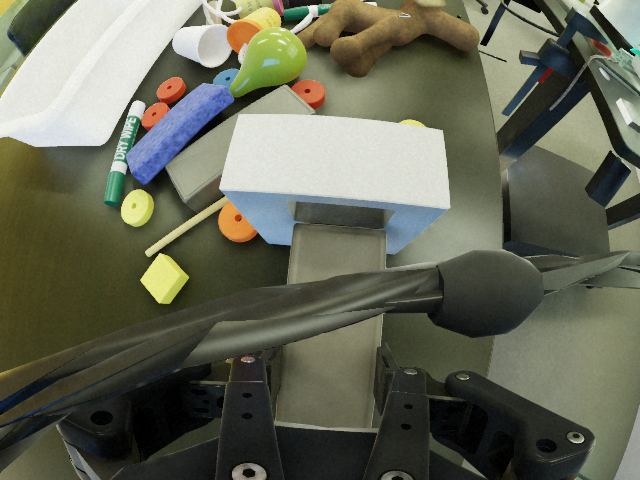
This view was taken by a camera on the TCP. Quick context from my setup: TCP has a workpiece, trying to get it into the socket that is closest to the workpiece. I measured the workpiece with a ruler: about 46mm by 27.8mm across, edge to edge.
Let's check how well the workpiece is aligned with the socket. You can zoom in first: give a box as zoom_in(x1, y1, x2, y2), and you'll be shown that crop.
zoom_in(180, 100, 510, 430)
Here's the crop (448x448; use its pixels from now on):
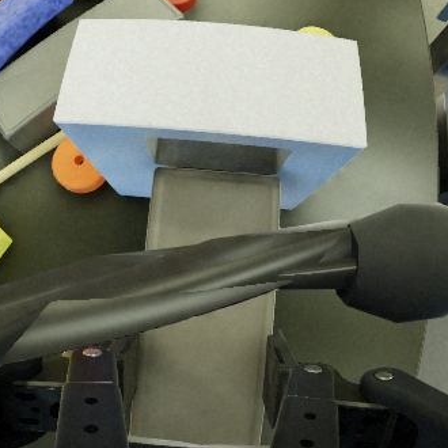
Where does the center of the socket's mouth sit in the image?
(217, 157)
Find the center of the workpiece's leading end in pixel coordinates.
(215, 180)
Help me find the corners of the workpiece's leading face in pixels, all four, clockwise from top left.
(154, 164), (280, 175), (266, 193), (160, 184)
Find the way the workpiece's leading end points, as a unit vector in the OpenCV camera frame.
[0.09, -0.97, 0.24]
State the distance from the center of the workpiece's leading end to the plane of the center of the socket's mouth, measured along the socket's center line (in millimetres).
4.4
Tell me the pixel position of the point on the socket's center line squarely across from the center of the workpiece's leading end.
(216, 169)
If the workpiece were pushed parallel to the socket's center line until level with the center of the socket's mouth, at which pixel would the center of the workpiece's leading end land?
(216, 169)
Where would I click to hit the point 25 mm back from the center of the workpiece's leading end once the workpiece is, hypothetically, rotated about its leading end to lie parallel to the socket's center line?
(210, 244)
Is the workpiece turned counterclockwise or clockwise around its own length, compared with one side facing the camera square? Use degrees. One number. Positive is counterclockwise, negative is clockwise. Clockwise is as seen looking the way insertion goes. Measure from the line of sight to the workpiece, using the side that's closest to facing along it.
-3
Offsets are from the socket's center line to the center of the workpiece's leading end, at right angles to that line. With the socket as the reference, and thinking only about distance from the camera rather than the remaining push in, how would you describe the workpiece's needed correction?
Closer to the camera
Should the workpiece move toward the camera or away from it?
toward
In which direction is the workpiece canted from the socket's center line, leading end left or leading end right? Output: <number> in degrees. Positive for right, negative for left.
-1
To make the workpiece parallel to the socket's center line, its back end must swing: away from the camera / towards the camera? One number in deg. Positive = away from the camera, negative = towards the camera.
0
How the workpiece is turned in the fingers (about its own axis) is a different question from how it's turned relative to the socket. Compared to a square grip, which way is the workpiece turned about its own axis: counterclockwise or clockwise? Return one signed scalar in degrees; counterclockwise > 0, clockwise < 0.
-2
